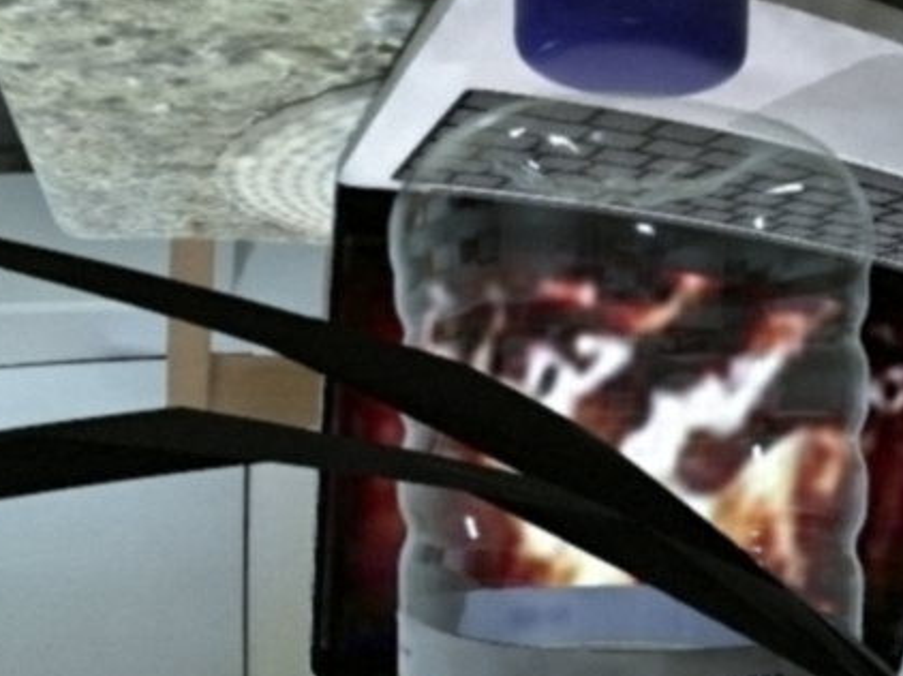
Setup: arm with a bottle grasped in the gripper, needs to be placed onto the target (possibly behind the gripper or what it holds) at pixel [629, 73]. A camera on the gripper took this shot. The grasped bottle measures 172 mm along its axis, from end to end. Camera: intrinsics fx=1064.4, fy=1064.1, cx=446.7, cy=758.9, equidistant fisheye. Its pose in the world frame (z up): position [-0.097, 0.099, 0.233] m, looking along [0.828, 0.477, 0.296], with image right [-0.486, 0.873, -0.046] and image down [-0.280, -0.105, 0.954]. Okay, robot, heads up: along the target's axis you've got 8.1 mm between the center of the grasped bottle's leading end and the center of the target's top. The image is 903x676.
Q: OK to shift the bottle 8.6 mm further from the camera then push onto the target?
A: Not yet. That move goes the wrong way. Tilt the bottle's rear end 3° to the left, pivoting on its leading end. Move the bottle 8.6 mm nearer to the camera. Then push it straight on.
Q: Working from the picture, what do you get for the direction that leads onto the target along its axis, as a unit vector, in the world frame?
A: [0.00, 0.00, -1.00]
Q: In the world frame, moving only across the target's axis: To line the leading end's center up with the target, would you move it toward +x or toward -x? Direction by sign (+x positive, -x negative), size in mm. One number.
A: -7.2
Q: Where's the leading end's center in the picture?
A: [623, 145]
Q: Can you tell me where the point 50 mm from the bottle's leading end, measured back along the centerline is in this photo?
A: [626, 496]
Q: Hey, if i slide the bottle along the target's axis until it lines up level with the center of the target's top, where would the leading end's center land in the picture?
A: [625, 92]
